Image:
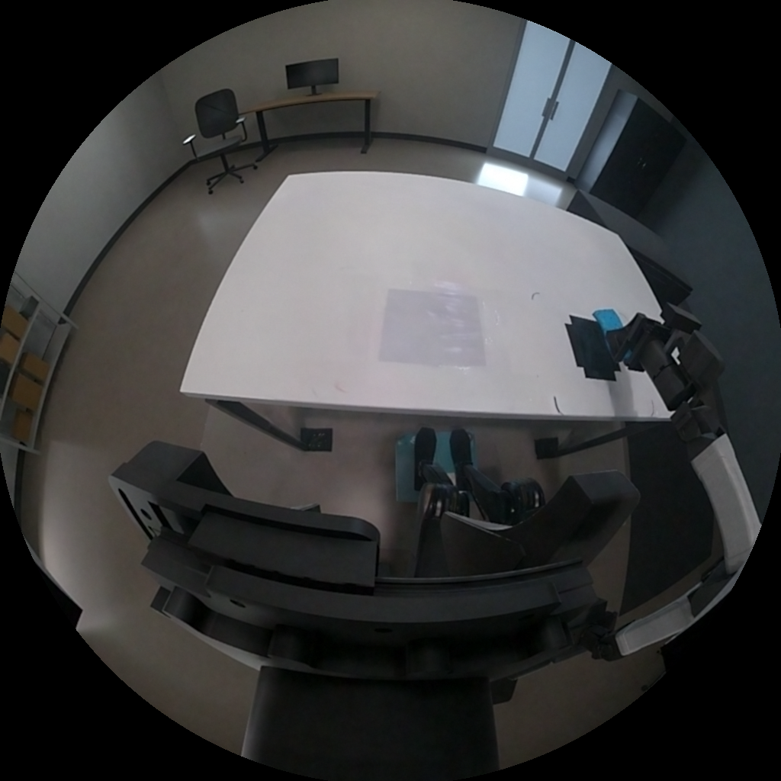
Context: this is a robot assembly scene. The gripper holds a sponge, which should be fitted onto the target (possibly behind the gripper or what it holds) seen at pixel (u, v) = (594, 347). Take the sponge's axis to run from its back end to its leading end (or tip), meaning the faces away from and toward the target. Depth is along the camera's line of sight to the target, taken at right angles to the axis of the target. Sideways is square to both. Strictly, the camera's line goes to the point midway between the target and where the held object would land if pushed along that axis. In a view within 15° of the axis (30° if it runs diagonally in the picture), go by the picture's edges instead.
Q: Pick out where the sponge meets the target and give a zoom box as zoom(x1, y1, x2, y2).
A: zoom(530, 310, 670, 450)
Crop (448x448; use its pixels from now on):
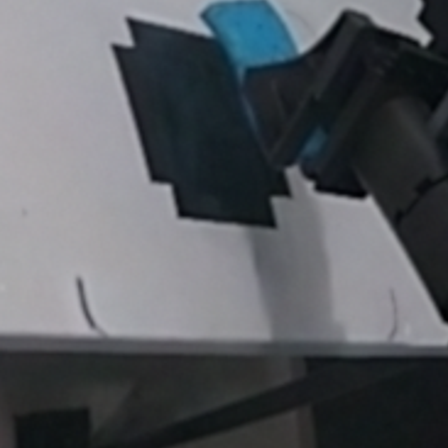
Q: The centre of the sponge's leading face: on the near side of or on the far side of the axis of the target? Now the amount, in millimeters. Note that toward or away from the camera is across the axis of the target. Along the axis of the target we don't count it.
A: Hard to tell from this view: somewhere between 16.0 mm to the near side and 2.0 mm to the near side. I'd look again from closer, or from another side.
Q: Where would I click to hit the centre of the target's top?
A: (207, 120)
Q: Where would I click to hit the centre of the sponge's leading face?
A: (264, 86)
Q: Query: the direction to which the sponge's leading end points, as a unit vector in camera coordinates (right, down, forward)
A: [-0.06, 0.36, 0.93]
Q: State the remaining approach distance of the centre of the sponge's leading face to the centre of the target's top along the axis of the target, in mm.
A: 60.5 mm
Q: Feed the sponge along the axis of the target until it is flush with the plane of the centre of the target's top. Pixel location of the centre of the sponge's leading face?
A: (209, 131)
